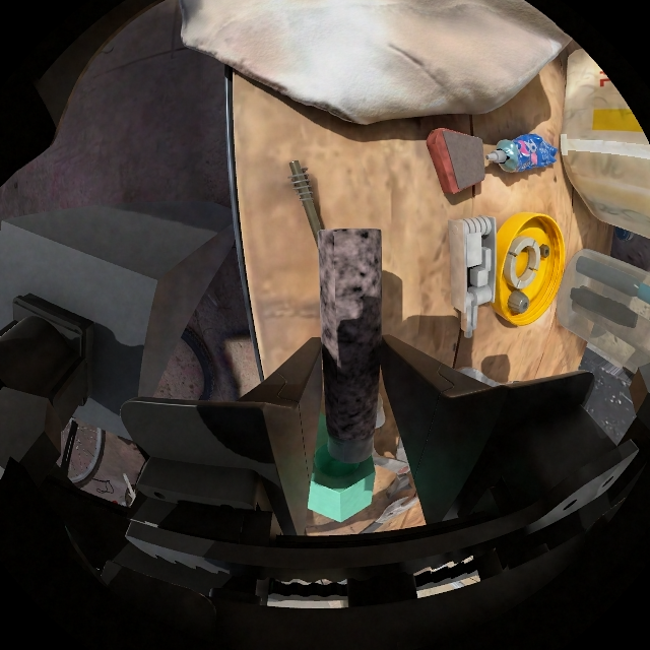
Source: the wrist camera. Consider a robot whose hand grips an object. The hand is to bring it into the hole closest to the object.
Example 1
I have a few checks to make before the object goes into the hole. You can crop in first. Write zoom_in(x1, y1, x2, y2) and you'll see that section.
zoom_in(240, 280, 480, 520)
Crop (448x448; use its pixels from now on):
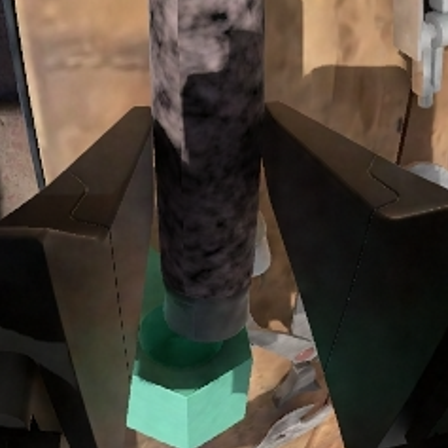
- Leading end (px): (206, 314)
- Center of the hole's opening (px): (181, 333)
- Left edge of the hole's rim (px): (137, 333)
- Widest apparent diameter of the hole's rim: 85 px
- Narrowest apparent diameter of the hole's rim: 67 px
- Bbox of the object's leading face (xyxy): [163, 287, 249, 345]
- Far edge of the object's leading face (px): (205, 287)
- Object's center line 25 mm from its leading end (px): (207, 239)
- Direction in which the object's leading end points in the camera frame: [0.04, 0.95, 0.30]
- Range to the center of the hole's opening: 14.7 cm
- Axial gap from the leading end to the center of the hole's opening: 8.3 mm
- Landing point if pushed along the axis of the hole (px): (206, 333)
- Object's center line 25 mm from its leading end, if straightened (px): (207, 249)
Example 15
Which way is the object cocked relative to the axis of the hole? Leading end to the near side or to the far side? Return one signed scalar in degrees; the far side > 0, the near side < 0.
-9
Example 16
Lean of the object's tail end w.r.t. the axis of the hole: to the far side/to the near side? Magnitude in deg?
9 degrees to the far side
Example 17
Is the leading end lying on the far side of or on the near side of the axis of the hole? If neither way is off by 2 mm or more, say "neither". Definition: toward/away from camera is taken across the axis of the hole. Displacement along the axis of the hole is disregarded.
neither
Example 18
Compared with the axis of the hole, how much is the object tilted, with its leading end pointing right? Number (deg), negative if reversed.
0
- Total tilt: 9 degrees
